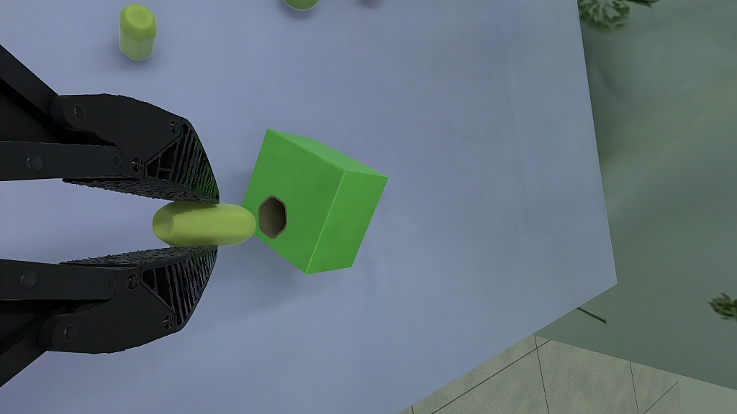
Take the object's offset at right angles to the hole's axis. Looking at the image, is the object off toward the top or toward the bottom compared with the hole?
It's off toward the bottom of the image.
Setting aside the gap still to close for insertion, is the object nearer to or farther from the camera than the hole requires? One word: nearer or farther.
nearer
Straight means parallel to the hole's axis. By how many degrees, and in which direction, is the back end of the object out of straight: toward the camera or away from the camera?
10°, toward the camera
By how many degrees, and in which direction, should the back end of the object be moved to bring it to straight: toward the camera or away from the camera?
10°, away from the camera
